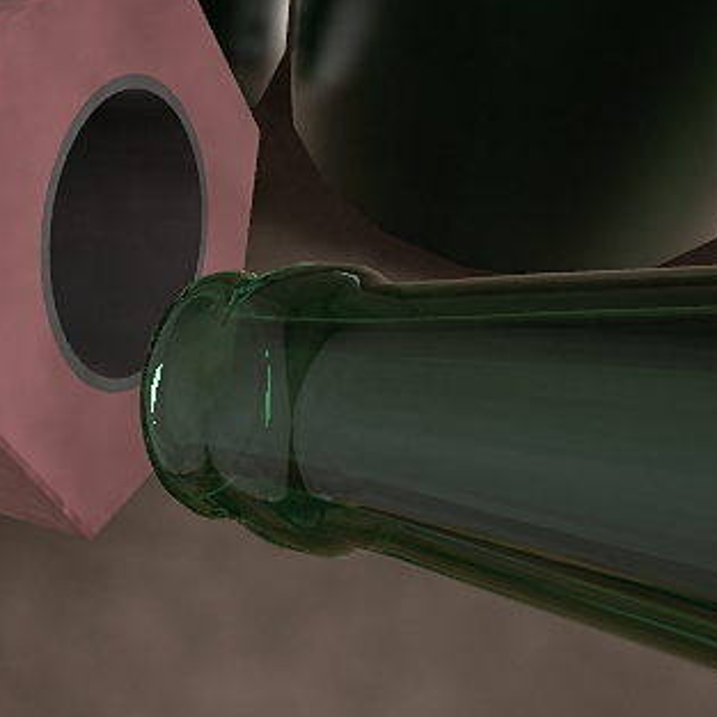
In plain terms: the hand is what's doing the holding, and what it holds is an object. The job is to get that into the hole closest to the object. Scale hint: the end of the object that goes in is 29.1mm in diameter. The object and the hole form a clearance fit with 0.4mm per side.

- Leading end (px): (207, 390)
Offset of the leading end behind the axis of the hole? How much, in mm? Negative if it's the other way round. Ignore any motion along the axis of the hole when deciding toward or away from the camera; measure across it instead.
14.0
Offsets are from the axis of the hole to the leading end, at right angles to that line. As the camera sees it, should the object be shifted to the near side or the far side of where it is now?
the near side
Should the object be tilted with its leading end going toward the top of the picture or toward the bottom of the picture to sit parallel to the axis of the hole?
Up
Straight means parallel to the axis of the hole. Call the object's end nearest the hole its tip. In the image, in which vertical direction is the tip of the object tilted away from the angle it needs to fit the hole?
Down
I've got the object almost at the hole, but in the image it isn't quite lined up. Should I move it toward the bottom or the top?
top
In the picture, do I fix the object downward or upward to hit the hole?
Fix it upward in the picture.
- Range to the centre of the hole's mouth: 12.1 cm
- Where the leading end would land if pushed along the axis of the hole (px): (178, 384)
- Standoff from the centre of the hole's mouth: 3.6 mm
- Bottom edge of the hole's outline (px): (113, 379)
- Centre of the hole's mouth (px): (132, 234)
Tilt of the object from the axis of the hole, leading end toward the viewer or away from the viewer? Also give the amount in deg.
Away, 8.3 deg
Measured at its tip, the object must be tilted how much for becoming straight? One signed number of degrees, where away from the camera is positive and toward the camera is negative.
-8.3°
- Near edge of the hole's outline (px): (51, 214)
